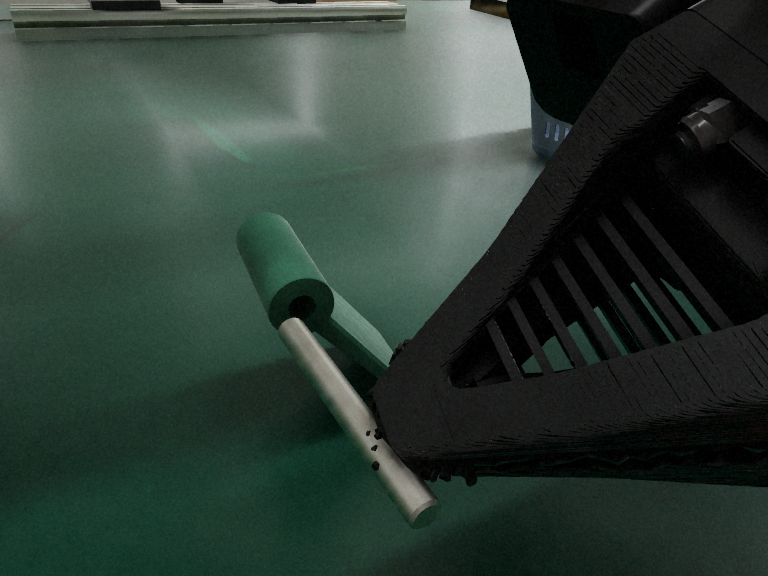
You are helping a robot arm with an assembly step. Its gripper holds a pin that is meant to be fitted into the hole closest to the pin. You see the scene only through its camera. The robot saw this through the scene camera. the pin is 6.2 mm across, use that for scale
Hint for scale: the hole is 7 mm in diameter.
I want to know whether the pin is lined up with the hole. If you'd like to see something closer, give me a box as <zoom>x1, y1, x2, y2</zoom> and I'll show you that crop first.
<zoom>210, 270, 370, 430</zoom>
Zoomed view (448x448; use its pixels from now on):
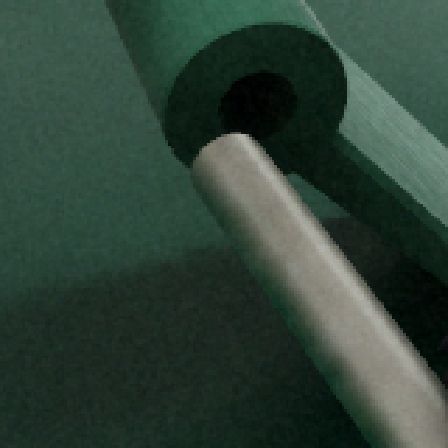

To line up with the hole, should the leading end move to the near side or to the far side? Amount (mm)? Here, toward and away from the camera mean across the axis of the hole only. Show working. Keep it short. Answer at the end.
Leading end at (223, 162), hole at (258, 106)
Gap along the axis ≈ 9.4 mm
Pushed straight in, it lands at (194, 102)
Its miss has a component of 32.9 px to the near side
Scale that way ≈ 9.69 px/mm
Offset = 32.9 / 9.69 = 3.4 mm
=> 3.4 mm to the far side

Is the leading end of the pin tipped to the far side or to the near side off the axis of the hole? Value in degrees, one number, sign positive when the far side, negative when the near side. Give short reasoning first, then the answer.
Leading end at (223, 162)
30 mm back along its center line: (399, 405)
If it were straight, that would be at (344, 409)
The difference has a component of 25.8 px to the far side
At about 10.59 px/mm, that's 25.8 / 10.59 = 2.4 mm
Its back end leans asin(2.4 / 30) = 5° that way, so its leading end points to the near side
=> -5

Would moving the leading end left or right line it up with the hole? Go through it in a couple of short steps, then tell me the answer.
Leading end at (223, 162), hole at (258, 106)
Gap along the axis ≈ 9.4 mm
Pushed straight in, it lands at (194, 102)
Its miss has a component of 54.8 px left
Scale that way ≈ 11.98 px/mm
Offset = 54.8 / 11.98 = 4.6 mm
=> Right

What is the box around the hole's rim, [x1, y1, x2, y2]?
[219, 71, 296, 140]

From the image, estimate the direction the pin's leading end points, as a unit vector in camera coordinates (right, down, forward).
[-0.50, -0.49, 0.71]

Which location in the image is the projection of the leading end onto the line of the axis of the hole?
(290, 165)

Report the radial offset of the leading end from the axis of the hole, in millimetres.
5.7
